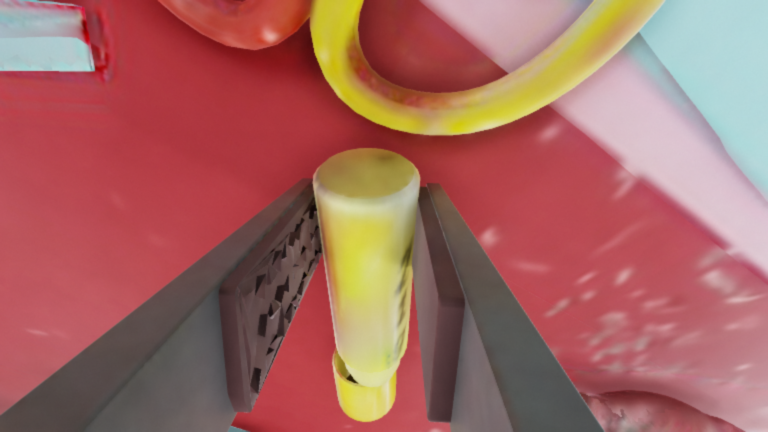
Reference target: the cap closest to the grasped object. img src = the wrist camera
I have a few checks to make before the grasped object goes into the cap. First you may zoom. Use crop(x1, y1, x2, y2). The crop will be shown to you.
crop(220, 192, 460, 432)
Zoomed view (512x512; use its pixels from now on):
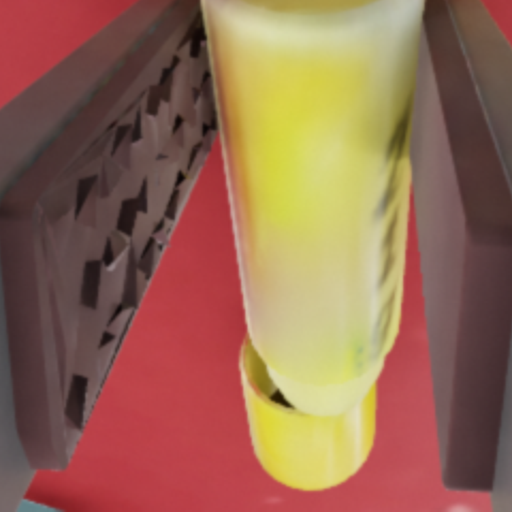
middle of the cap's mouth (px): (308, 352)
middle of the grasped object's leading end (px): (325, 366)
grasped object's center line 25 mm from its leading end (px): (322, 280)
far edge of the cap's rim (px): (305, 302)
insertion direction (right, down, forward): [0.01, 0.81, 0.58]
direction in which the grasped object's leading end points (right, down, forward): [0.00, 0.78, 0.62]
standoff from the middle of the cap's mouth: 1.7 mm
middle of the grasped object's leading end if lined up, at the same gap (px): (307, 347)
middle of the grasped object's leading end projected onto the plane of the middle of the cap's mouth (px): (325, 372)

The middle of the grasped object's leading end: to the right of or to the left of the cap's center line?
right

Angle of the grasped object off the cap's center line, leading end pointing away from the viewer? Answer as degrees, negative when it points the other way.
3

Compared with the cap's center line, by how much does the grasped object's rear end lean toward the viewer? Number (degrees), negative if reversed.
3

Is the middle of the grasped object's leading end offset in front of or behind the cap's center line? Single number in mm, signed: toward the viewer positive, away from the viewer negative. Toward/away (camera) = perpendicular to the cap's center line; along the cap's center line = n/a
4.0

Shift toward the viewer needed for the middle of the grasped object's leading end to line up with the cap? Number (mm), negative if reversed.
-4.0
